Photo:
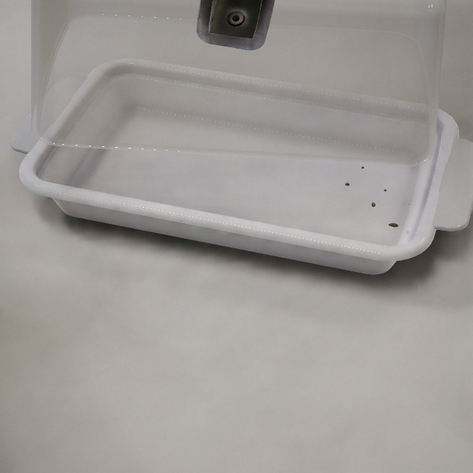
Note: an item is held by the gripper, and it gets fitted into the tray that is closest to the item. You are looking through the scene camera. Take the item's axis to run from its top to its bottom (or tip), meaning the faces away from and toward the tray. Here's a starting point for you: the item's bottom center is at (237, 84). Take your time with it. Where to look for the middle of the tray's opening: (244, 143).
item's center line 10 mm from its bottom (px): (238, 62)
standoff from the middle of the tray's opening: 0.0248 m
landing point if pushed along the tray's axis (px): (236, 138)
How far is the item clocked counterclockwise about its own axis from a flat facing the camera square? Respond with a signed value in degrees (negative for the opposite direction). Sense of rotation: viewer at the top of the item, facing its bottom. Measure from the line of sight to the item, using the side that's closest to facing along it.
-2
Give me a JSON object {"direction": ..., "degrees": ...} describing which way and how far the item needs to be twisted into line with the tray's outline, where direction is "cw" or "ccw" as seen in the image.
{"direction": "cw", "degrees": 14}
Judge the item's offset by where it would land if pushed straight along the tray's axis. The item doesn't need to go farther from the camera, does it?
No, it doesn't.
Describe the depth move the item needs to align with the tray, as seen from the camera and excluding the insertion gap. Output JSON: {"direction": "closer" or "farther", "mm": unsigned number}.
{"direction": "closer", "mm": 3.3}
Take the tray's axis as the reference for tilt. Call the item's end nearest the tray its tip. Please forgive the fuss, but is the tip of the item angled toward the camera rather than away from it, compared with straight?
No
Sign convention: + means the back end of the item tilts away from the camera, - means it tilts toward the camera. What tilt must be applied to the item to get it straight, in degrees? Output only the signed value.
+4
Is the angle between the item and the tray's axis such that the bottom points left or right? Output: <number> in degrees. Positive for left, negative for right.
+2
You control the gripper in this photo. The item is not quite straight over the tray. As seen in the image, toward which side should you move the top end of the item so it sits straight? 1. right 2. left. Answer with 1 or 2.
2
